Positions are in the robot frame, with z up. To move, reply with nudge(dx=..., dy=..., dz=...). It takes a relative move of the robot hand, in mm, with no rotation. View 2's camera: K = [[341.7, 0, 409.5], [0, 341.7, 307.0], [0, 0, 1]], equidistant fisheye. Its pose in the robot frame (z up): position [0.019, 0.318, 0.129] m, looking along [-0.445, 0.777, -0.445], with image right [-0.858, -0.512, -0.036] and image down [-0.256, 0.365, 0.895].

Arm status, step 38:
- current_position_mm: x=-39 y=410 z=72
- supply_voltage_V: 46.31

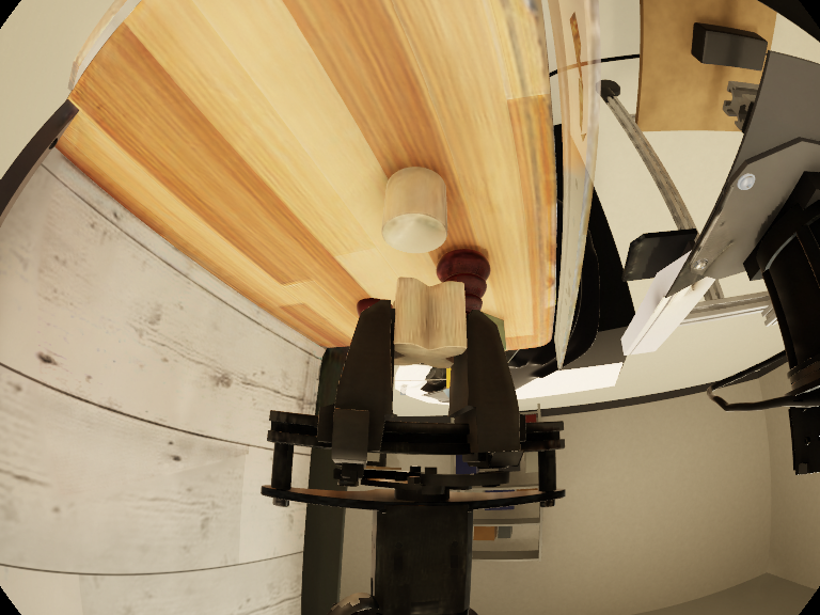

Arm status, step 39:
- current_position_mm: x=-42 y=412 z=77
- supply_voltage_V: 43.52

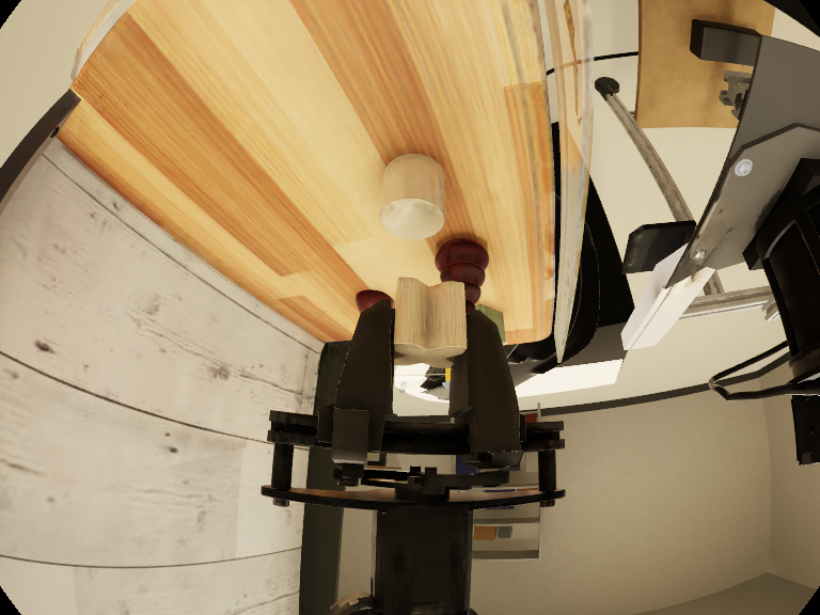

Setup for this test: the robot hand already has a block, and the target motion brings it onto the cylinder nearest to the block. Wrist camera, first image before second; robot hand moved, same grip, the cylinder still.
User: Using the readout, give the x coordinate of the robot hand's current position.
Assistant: -42
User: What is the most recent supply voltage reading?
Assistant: 43.52 V
